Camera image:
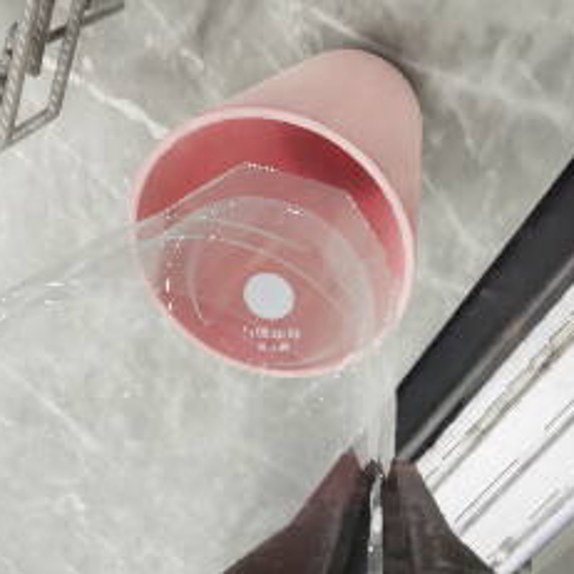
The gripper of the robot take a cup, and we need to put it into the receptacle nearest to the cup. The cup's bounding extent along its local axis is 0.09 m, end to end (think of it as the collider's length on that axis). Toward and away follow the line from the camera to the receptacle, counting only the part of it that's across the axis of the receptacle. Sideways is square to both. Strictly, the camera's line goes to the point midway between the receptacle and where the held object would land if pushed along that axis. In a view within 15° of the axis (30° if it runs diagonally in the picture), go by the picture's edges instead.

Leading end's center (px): (274, 286)
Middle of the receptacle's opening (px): (268, 255)
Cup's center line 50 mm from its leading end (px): (217, 384)
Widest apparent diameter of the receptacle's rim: 282 px
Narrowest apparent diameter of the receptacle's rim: 239 px
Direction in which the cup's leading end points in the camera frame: [0.13, -0.51, 0.85]
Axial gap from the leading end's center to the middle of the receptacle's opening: 31.5 mm
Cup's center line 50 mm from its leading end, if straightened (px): (212, 395)
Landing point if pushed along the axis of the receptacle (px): (303, 236)

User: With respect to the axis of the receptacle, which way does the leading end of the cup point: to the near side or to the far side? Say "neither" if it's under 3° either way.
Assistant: Far side

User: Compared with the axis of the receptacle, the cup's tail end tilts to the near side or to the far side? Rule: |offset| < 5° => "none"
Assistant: none

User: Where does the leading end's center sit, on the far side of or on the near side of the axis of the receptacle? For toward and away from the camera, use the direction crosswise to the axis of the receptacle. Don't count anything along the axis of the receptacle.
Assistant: Near side

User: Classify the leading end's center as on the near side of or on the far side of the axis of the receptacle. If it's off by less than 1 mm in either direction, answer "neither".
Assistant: Near side

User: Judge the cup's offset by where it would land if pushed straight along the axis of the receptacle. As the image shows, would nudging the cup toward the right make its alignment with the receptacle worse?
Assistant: Yes

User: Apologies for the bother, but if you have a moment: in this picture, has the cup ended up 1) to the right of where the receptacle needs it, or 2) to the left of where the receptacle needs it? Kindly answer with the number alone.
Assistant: 1
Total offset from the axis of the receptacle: 13.1 mm
